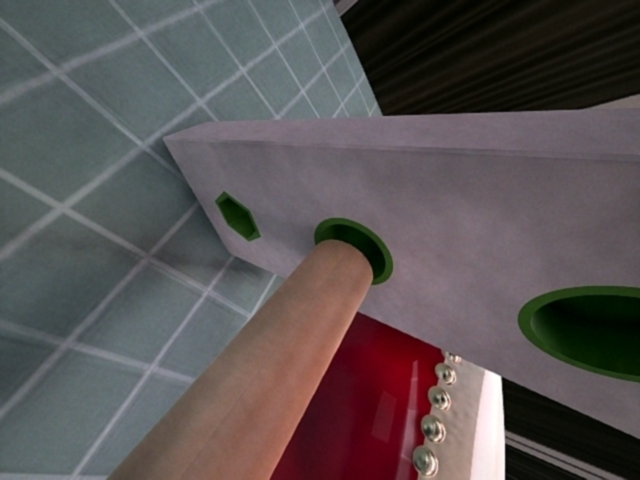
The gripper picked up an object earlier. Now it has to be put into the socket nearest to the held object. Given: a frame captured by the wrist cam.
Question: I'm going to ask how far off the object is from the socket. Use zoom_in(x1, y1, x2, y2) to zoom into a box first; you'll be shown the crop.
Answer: zoom_in(80, 110, 450, 480)
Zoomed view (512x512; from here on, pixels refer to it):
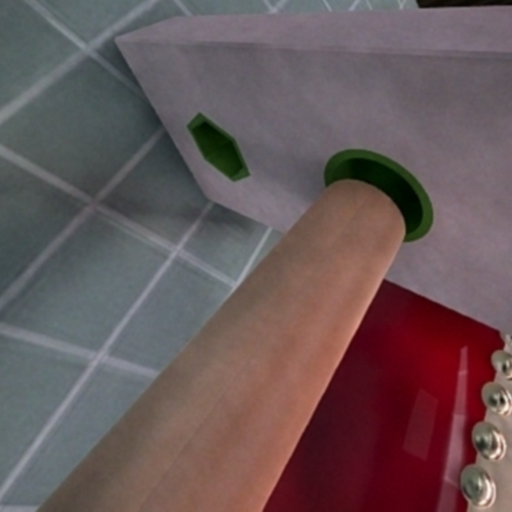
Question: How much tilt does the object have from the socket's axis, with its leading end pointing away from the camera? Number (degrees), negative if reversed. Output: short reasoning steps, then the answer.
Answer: If it were straight, the object would be seen about 55° from end-on
It's seen about 54° from end-on
Its back end leans 55 - 54 = 1° toward the camera, so its leading end points away from the camera
Final answer: 1
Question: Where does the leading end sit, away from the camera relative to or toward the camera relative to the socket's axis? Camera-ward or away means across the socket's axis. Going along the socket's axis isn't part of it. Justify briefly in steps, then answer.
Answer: Leading end at (366, 209), socket at (373, 199)
Gap along the axis ≈ 1.5 mm
Pushed straight in, it lands at (369, 206)
Its miss has a component of 8.2 px away from the camera
Scale that way ≈ 2.18 px/mm
Offset = 8.2 / 2.18 = 3.8 mm
Final answer: Away
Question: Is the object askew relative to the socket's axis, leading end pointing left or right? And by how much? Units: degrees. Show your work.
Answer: Leading end at (366, 209)
50 mm back along its center line: (239, 392)
If it were straight, that would be at (237, 391)
The difference has a component of 2.4 px right
At about 5.59 px/mm, that's 2.4 / 5.59 = 0.4 mm
Its back end leans asin(0.4 / 50) = 0° that way
Final answer: 0 degrees
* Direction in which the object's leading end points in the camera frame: [0.53, -0.60, 0.60]
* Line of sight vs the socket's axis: 52 degrees
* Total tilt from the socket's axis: 1 degree
